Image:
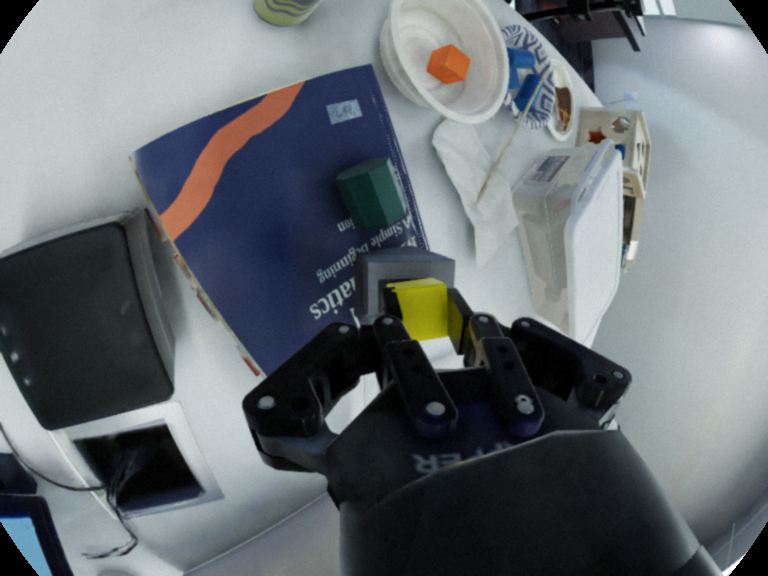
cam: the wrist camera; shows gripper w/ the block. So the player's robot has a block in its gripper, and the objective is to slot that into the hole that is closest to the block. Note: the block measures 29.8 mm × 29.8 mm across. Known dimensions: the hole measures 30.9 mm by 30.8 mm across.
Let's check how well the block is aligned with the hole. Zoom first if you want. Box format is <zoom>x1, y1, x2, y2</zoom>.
<zoom>340, 240, 450, 350</zoom>
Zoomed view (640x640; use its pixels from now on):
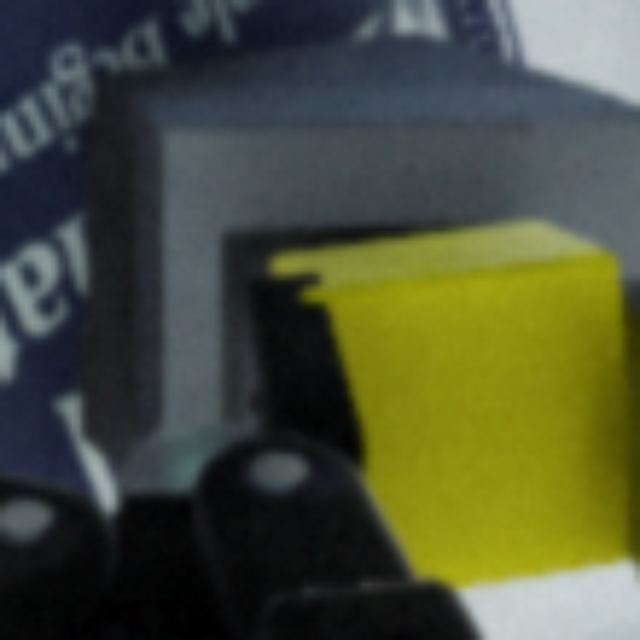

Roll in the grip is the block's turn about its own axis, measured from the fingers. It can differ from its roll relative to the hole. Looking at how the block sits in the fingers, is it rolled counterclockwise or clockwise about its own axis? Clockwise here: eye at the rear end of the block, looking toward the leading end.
counterclockwise

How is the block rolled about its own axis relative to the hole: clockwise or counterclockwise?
counterclockwise

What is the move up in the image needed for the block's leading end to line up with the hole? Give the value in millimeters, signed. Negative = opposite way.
-3

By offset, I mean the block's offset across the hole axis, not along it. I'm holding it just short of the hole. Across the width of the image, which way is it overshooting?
To the right.

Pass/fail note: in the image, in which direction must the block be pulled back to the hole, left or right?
Left

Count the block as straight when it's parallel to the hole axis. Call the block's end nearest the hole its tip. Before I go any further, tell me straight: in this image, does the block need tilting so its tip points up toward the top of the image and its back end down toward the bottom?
Yes
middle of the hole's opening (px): (351, 354)
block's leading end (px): (422, 372)
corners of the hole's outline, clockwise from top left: (221, 230), (482, 222), (472, 470), (221, 485)
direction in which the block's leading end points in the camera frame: [-0.08, -0.13, 0.99]
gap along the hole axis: 19 mm
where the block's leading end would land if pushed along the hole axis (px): (381, 327)
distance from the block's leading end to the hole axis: 5 mm
